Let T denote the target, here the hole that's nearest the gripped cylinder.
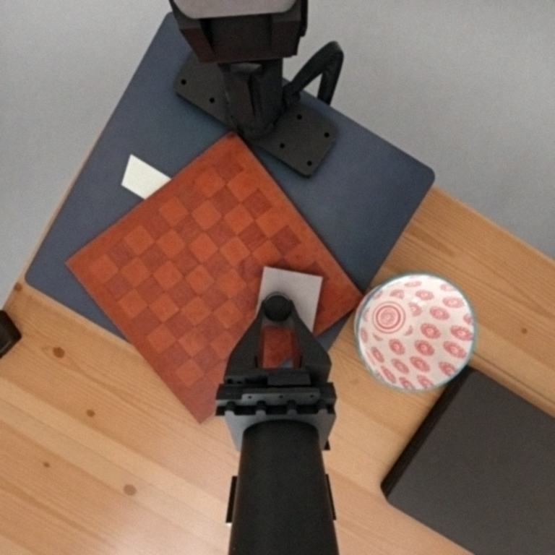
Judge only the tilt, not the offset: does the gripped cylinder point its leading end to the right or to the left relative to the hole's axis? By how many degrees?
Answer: 0 degrees
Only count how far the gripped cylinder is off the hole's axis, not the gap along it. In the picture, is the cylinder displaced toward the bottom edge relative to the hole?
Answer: No
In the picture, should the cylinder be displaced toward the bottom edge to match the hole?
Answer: Yes
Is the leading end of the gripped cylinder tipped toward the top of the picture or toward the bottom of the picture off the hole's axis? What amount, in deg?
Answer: 0 degrees
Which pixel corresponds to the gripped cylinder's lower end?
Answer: x=277, y=304
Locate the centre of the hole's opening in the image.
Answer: x=277, y=305
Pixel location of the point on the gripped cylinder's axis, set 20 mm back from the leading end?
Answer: x=277, y=308
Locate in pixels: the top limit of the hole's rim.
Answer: x=277, y=292
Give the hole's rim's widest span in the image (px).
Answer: 28 px
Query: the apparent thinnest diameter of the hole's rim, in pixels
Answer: 27 px
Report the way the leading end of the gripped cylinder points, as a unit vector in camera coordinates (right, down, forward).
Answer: [0.00, -0.04, 1.00]
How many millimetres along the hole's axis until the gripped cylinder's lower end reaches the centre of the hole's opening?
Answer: Can't tell exactly when looking along the axis: about 0 to 8 mm. A look from the side would help.
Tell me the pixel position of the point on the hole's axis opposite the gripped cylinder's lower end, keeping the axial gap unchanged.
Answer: x=277, y=306
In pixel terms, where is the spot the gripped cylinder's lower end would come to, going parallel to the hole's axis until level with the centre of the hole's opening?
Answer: x=277, y=304
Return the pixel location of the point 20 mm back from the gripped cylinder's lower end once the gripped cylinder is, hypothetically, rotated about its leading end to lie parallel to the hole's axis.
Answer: x=277, y=308
